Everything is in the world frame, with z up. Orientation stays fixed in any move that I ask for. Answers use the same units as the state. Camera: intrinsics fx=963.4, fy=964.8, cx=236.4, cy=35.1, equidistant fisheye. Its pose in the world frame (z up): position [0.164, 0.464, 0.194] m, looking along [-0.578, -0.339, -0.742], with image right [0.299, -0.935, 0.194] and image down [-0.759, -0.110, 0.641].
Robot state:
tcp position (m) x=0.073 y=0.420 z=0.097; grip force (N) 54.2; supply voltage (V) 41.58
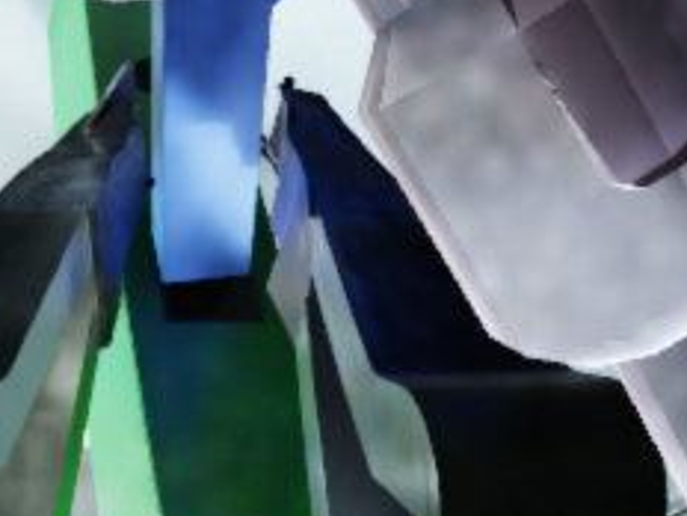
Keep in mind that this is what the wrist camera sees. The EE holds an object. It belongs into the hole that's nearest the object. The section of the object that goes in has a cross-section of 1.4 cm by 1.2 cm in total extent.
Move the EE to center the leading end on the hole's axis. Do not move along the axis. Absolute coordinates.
x=0.073 y=0.418 z=0.100
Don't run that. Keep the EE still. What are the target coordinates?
x=0.073 y=0.420 z=0.097
